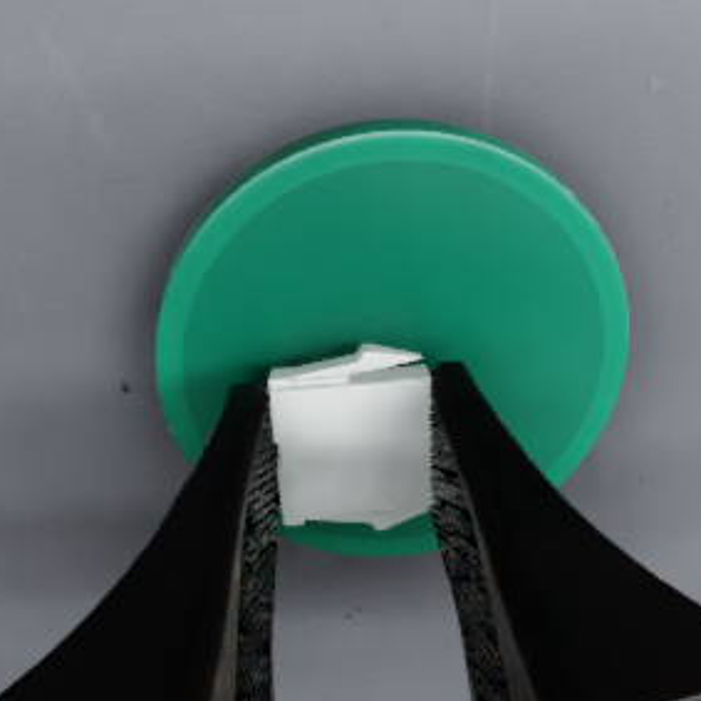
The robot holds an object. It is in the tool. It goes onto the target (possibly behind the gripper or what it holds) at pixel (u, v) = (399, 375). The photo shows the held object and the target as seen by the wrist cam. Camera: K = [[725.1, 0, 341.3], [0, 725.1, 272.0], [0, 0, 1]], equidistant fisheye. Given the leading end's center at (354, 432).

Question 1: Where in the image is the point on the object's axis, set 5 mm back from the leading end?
(355, 441)
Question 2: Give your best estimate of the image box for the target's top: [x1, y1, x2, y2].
[152, 127, 630, 557]
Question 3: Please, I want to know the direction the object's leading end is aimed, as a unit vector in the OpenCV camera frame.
[-0.02, -0.10, 0.99]
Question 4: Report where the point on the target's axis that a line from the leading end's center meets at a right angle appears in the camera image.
(404, 393)
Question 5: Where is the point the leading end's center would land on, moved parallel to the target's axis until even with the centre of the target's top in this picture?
(352, 412)
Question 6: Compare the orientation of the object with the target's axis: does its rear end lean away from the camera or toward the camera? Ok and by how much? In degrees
Toward, 14°
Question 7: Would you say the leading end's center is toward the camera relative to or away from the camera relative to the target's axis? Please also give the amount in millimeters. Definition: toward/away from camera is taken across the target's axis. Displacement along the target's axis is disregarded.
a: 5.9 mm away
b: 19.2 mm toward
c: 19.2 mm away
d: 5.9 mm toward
a
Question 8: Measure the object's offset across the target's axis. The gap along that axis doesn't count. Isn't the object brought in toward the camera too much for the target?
No
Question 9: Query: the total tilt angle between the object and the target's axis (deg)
14°
